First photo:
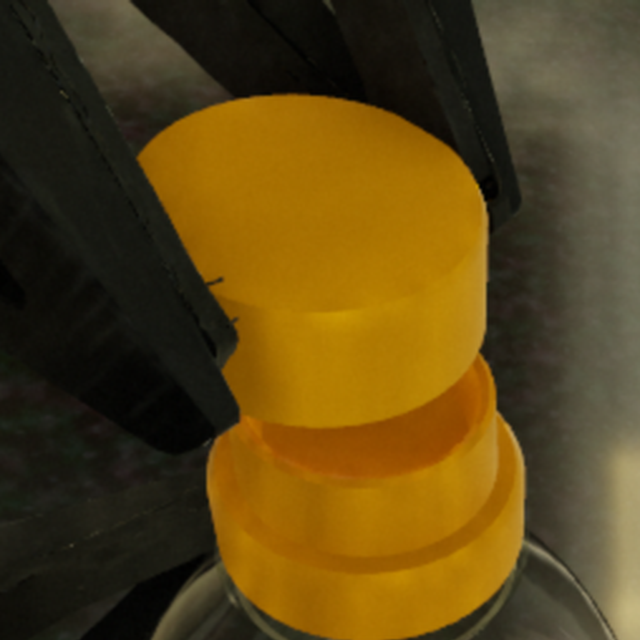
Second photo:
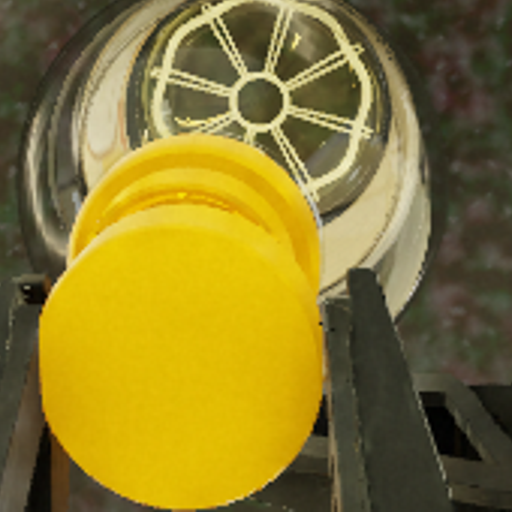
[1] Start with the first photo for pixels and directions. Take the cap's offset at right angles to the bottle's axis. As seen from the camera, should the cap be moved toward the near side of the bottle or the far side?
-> near
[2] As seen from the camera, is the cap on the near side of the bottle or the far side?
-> far
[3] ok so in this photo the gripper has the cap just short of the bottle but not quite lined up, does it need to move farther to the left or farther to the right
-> farther to the right
